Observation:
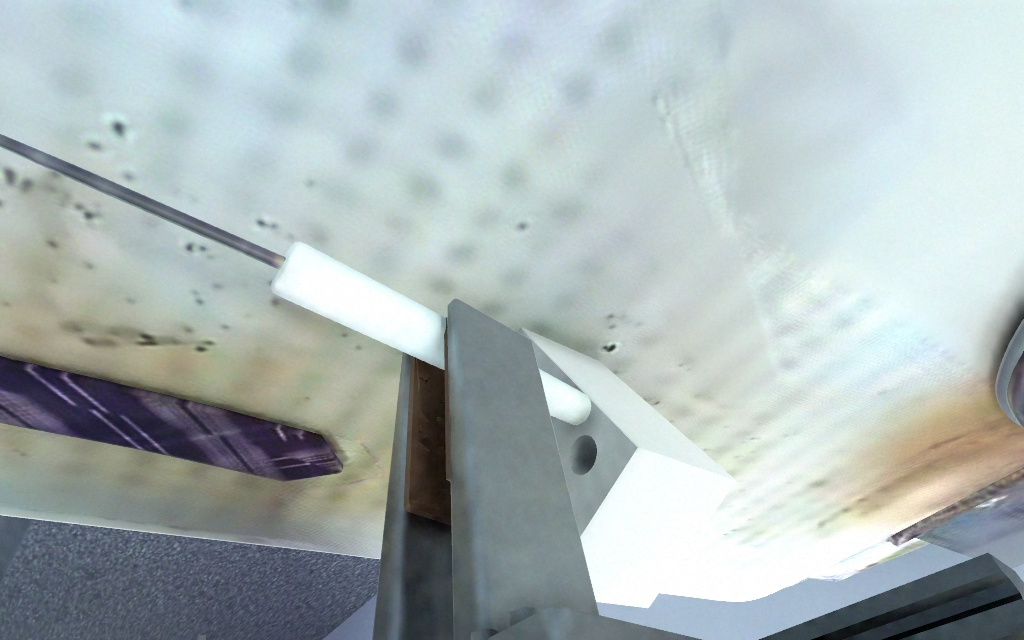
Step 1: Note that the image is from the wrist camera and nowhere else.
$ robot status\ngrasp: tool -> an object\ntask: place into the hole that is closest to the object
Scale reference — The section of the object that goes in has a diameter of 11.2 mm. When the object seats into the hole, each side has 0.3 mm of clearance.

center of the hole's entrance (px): (582, 454)
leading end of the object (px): (581, 410)
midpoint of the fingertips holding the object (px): (467, 347)
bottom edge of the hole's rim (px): (576, 474)
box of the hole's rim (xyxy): [569, 434, 596, 475]
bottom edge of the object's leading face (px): (576, 425)
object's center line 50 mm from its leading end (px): (449, 347)
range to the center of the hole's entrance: 16.8 cm
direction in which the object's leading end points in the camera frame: [0.76, 0.42, 0.50]
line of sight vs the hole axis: 48°
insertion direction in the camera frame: [0.79, 0.35, 0.50]
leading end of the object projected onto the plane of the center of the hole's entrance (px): (582, 411)
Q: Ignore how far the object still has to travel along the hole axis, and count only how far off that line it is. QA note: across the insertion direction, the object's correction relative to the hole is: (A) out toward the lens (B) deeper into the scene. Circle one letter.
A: A
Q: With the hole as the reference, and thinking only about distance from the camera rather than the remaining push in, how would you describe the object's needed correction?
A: Closer to the camera
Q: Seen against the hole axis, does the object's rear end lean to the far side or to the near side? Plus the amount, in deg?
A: near side, 1°
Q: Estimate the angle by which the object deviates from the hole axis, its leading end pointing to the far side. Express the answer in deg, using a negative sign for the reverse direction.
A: +1
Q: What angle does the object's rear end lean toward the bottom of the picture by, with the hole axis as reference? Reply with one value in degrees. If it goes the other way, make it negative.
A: -4
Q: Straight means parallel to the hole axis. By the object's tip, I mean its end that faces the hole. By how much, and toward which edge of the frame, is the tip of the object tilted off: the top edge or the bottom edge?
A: 4° toward the bottom edge
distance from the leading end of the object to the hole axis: 13.8 mm
